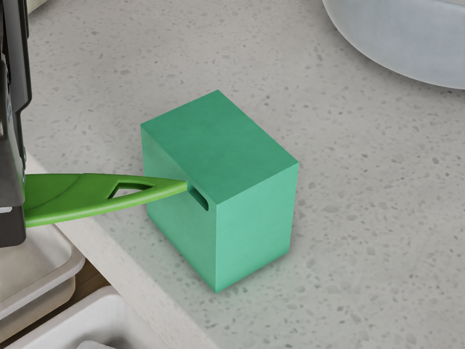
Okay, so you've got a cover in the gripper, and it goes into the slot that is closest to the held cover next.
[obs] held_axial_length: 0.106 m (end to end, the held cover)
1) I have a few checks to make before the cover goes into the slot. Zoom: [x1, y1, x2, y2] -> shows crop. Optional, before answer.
[20, 120, 240, 340]
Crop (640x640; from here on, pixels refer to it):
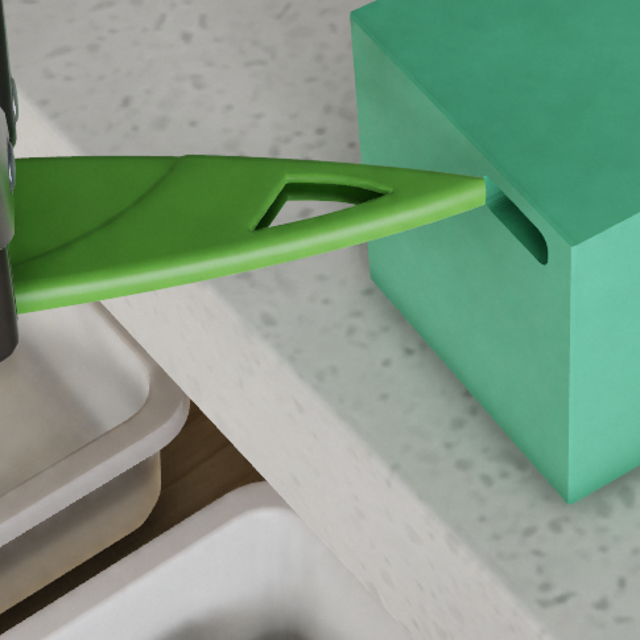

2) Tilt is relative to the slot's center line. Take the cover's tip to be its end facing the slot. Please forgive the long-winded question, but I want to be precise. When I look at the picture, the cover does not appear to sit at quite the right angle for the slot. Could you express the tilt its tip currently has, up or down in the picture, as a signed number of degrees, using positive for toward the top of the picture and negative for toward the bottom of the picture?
-22°

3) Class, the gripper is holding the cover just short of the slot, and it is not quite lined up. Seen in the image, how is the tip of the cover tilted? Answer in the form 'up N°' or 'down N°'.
down 22°
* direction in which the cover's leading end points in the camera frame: [0.99, -0.07, 0.15]
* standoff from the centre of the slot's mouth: 5.8 mm
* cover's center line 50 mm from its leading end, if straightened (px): [139, 364]
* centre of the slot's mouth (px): [514, 220]
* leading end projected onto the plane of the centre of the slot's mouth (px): [521, 173]
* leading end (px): [484, 191]

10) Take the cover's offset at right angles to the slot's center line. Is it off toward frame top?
Yes

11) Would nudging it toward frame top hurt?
Yes

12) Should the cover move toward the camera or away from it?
away

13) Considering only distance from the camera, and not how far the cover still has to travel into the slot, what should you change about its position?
Move it farther from the camera
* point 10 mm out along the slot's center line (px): [452, 251]
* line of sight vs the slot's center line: 67°
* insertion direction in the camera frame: [0.81, -0.41, 0.43]

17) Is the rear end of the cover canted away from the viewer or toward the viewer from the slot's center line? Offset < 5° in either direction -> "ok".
away

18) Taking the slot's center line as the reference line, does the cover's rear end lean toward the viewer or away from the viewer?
away
